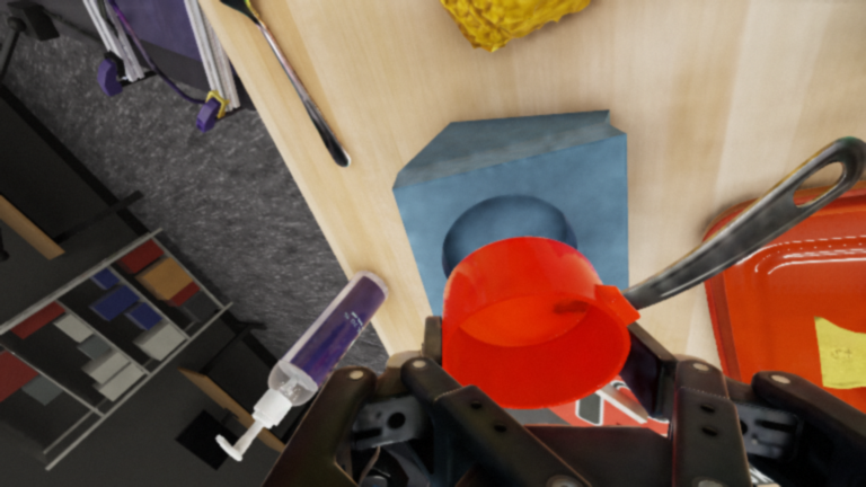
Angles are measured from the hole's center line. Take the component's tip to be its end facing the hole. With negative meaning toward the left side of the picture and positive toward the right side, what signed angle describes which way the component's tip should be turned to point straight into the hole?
-2.7°
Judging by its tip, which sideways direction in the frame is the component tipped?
Right
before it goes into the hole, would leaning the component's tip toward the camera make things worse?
yes
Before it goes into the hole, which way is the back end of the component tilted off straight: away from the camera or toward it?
The back end is tilted 7.1° away from the camera.
